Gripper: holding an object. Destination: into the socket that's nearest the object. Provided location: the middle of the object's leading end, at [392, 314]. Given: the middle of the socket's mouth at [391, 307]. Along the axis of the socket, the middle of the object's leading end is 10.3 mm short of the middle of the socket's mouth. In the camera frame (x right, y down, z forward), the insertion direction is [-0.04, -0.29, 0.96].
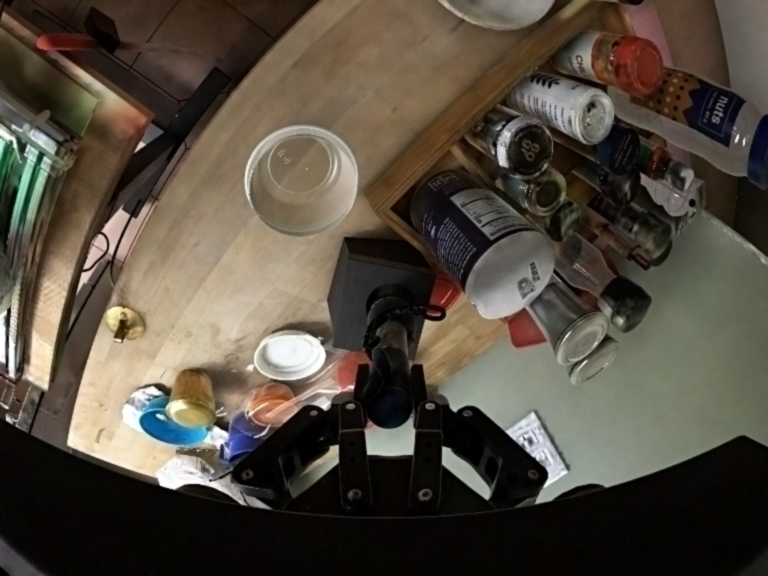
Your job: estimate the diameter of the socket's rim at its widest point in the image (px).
51 px
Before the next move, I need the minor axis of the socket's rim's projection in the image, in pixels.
48 px
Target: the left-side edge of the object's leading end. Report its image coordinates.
[369, 317]
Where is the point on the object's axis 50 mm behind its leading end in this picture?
[391, 336]
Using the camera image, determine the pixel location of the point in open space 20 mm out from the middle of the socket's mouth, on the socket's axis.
[392, 315]
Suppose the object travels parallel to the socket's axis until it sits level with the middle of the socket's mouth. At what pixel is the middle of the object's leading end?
[391, 310]
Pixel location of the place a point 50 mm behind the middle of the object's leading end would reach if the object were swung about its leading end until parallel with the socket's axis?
[395, 336]
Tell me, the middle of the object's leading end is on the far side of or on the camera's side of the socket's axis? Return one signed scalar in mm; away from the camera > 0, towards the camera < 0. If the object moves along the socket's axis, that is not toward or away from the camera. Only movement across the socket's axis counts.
3.1
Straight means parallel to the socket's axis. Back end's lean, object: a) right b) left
b
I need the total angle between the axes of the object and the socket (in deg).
4°
